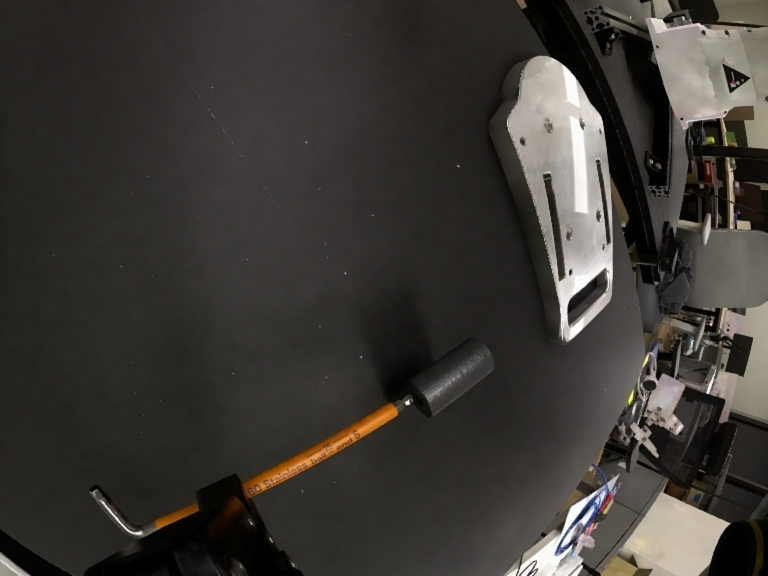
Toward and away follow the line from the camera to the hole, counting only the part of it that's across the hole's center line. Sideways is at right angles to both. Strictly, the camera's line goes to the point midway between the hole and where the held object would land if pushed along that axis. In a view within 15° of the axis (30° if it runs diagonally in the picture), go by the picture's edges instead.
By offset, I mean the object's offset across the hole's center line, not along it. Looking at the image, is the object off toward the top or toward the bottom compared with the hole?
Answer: It's off toward the top of the image.
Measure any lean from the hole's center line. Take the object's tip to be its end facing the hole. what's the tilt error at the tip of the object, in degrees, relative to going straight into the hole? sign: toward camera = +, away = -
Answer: -9.5°
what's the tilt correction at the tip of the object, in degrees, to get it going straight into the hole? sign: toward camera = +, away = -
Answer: +9.5°
